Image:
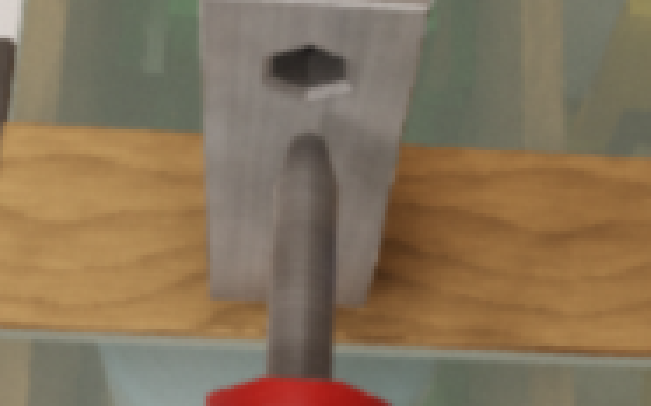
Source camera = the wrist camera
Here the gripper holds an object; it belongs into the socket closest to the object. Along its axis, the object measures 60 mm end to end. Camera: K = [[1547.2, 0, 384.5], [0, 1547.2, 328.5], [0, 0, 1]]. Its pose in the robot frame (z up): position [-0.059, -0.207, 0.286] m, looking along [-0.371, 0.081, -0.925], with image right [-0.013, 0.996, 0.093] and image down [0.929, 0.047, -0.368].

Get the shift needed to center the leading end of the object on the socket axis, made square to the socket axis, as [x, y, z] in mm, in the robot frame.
[0.0, -0.3, 4.7]

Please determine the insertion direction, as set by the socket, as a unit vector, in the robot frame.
[-1.00, 0.00, 0.00]

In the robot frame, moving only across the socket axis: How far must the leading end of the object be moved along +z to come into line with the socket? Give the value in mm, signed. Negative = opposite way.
+4.7

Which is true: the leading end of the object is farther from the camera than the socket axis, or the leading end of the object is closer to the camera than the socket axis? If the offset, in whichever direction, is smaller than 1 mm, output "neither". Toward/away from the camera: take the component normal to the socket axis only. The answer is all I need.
Farther

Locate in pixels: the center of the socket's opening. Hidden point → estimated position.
(309, 73)

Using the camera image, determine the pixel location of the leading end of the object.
(308, 140)

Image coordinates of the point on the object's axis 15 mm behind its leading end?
(302, 285)

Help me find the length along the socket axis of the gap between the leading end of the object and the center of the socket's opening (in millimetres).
4.5

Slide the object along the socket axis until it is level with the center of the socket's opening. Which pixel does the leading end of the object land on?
(310, 99)

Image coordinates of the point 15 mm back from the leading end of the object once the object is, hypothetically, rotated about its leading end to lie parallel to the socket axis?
(303, 285)

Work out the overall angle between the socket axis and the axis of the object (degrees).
1
